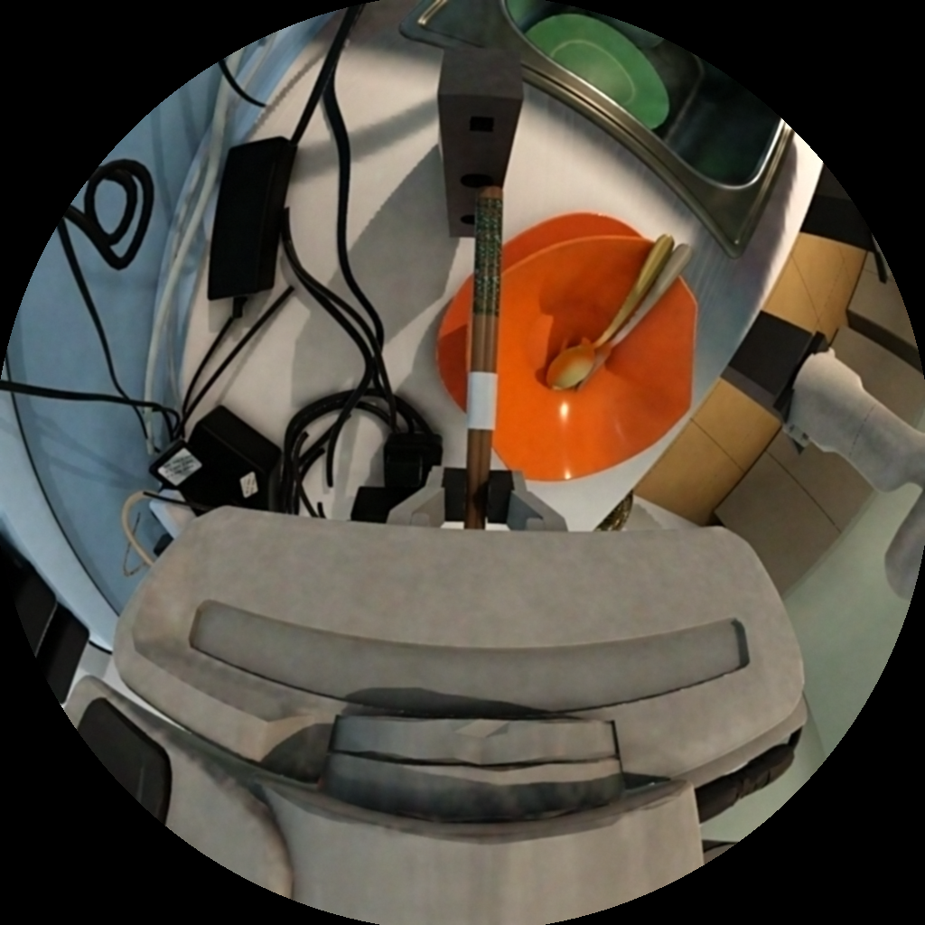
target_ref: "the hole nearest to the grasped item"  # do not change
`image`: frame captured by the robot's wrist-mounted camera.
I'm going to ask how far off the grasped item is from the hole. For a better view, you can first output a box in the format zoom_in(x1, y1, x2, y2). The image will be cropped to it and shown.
zoom_in(410, 150, 530, 270)
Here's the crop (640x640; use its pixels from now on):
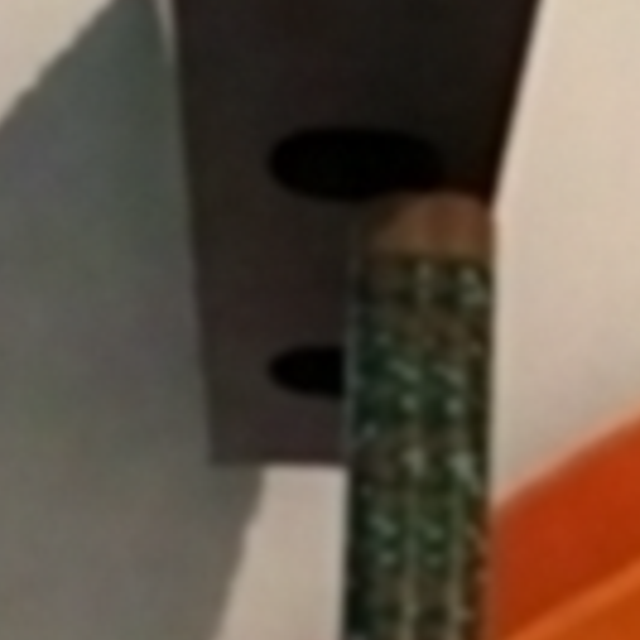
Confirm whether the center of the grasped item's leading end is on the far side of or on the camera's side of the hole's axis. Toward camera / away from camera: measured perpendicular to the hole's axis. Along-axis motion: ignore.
Far side
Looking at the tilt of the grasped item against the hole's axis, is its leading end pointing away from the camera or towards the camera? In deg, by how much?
7° away
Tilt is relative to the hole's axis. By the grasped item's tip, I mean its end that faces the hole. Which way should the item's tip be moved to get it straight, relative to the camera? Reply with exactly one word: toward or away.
toward
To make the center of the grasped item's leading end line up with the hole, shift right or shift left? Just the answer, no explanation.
Left
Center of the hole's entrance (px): (356, 166)
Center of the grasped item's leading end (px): (425, 220)
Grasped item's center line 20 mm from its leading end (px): (421, 371)
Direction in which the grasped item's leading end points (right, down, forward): [0.05, -0.99, -0.10]
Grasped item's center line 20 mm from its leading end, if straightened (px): (421, 385)
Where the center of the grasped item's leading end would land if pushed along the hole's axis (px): (426, 178)
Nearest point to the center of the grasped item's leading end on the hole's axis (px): (354, 208)
